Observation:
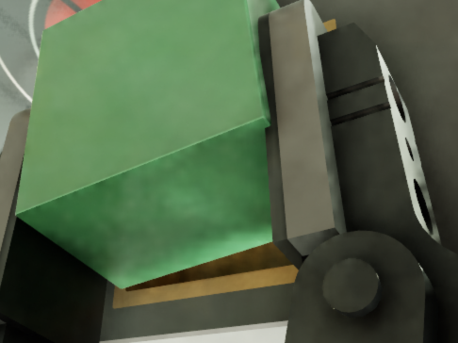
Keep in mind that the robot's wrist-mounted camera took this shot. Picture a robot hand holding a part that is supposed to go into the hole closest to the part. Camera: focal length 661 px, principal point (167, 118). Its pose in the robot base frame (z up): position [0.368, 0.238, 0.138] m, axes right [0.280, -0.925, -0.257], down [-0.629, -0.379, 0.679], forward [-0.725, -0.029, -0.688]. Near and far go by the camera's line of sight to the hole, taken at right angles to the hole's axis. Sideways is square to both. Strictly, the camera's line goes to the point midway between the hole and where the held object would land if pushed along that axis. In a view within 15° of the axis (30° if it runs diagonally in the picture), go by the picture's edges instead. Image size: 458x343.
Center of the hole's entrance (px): (223, 164)
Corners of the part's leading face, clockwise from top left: (124, 114), (299, 39), (342, 220), (120, 290)
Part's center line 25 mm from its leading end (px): (134, 68)
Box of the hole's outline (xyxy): [125, 35, 336, 291]
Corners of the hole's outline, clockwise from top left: (145, 99), (322, 35), (336, 257), (125, 291)
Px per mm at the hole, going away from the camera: 4.2
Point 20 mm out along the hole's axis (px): (154, 112)
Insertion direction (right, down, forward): [0.60, 0.45, 0.66]
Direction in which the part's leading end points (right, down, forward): [0.51, 0.56, 0.65]
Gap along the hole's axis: 5.1 mm
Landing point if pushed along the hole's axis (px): (230, 170)
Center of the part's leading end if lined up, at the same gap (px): (207, 152)
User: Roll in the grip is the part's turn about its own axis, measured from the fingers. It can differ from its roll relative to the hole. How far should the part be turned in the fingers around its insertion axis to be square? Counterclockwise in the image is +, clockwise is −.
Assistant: -5°
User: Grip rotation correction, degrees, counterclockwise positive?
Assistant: -5°
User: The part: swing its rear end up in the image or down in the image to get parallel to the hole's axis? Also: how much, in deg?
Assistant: Down, 8 deg
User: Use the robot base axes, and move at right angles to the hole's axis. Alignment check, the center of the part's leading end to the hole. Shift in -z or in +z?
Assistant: -z
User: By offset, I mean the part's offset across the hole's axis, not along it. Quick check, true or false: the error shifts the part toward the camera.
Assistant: True
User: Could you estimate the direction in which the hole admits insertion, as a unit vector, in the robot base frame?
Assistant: [-0.59, -0.75, -0.30]
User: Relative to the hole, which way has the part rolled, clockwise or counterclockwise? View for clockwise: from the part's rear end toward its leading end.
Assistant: Counterclockwise
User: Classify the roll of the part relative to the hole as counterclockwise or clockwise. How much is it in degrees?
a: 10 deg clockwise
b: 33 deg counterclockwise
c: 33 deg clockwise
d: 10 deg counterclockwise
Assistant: d
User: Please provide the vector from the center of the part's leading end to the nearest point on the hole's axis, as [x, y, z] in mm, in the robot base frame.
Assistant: [-1.0, 1.4, -1.5]
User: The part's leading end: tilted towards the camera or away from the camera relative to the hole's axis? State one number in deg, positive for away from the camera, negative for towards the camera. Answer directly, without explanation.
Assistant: 0
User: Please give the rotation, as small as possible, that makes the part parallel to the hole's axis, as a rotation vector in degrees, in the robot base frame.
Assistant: [4, -5, 5]
